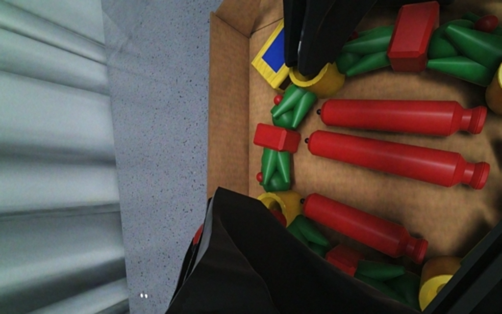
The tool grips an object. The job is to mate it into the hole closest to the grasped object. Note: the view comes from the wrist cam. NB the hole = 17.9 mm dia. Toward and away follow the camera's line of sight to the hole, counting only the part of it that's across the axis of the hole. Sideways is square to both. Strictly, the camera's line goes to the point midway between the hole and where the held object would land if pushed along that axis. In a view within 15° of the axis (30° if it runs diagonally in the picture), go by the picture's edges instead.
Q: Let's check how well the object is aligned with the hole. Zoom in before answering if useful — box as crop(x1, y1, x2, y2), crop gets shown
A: crop(220, 160, 340, 280)
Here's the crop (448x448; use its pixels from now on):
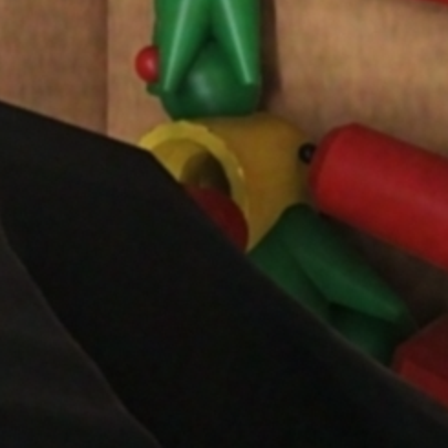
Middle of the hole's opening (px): (182, 195)
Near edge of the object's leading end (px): (250, 221)
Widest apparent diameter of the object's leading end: 88 px
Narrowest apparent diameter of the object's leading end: 72 px
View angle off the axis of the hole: 36 deg
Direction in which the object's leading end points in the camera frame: [0.58, 0.07, 0.81]
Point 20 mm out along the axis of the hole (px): (102, 213)
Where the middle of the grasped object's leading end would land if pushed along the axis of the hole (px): (247, 220)
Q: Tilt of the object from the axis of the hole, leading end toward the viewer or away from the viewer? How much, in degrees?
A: 4 deg away
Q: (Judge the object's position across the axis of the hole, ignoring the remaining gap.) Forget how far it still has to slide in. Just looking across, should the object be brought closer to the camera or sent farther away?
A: farther away
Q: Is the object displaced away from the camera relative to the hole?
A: No
